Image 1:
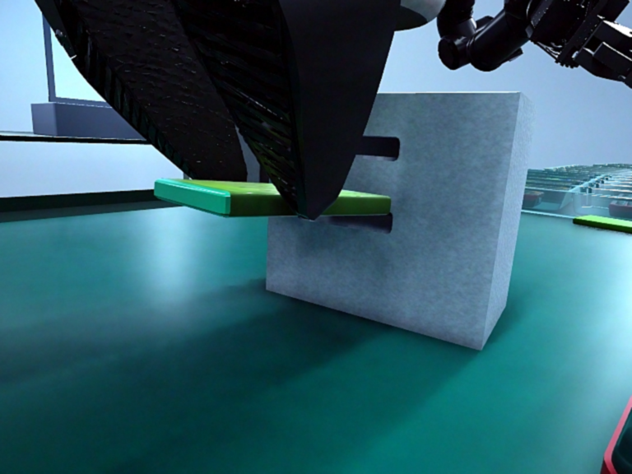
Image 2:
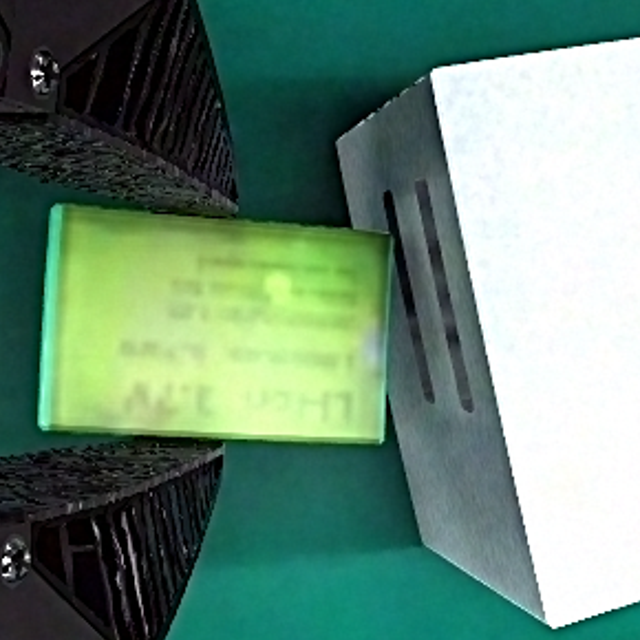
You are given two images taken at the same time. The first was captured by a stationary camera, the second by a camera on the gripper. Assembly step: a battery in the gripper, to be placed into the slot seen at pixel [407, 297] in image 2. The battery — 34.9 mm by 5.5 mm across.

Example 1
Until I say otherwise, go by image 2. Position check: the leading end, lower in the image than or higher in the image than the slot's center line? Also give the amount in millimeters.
Lower, 6.0 mm

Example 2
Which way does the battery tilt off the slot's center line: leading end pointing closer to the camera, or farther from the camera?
Farther

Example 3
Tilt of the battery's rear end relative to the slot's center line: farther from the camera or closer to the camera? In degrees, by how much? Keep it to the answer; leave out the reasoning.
Closer, 4.8°

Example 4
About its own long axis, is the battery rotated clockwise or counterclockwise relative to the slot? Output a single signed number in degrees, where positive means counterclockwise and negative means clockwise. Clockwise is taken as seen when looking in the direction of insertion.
+0.6

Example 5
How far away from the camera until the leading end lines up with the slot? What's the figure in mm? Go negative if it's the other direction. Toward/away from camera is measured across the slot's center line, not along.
+6.7

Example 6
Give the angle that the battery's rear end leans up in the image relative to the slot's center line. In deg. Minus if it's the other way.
+15.5

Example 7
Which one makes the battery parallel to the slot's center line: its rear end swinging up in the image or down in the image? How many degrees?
Down, 15.5°

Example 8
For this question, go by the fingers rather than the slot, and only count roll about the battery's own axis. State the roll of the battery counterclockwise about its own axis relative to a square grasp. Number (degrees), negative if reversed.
+1.1
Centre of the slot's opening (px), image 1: [341, 215]
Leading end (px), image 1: [348, 199]
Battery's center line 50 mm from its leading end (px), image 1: [207, 196]
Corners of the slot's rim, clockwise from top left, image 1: [297, 198], [393, 212], [391, 234], [296, 218]
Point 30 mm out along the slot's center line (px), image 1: [291, 228]
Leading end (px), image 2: [386, 339]
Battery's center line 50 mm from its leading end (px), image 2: [81, 319]
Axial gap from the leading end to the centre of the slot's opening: 6.8 mm
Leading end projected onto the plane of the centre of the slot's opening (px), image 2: [424, 330]
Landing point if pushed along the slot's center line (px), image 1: [358, 197]
